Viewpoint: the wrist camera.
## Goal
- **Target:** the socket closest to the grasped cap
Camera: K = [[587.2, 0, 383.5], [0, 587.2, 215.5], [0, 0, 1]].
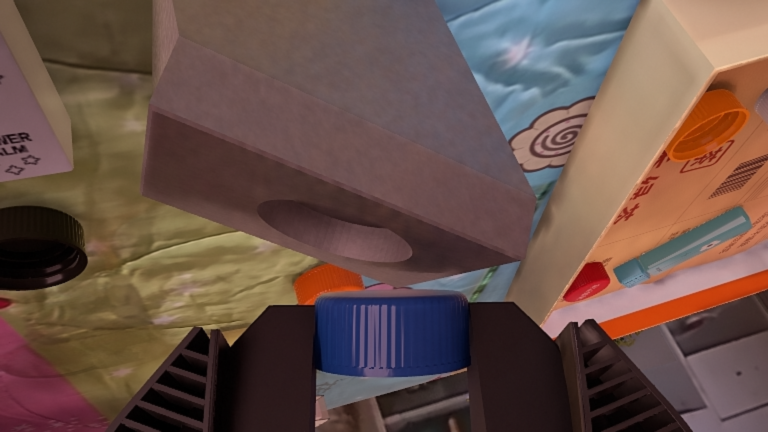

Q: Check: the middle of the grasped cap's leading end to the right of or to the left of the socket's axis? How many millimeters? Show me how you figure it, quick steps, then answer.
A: Leading end at (390, 292), socket at (334, 233)
Gap along the axis ≈ 9.0 mm
Pushed straight in, it lands at (401, 251)
Its miss has a component of 69.3 px to the right
Scale that way ≈ 4.76 px/mm
Offset = 69.3 / 4.76 = 14.6 mm
Final answer: 14.6 mm right
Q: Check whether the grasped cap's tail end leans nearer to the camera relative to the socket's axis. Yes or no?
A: no
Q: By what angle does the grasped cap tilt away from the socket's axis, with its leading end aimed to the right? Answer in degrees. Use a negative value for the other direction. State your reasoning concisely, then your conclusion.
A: Leading end at (390, 292)
10 mm back along its center line: (391, 342)
If it were straight, that would be at (378, 340)
The difference has a component of 14.3 px to the right
At about 4.97 px/mm, that's 14.3 / 4.97 = 2.9 mm
Its tail end leans asin(2.9 / 10) = 17° that way, so its leading end points to the left
Final answer: -17
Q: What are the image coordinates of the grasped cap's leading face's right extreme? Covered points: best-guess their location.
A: (465, 291)
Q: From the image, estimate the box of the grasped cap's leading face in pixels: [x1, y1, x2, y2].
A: [314, 288, 466, 297]
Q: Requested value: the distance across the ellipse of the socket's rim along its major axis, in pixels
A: 161
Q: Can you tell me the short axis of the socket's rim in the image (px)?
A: 44
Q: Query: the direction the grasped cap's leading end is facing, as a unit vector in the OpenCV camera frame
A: [-0.02, -1.00, 0.08]
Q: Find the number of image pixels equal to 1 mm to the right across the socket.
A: 4.7
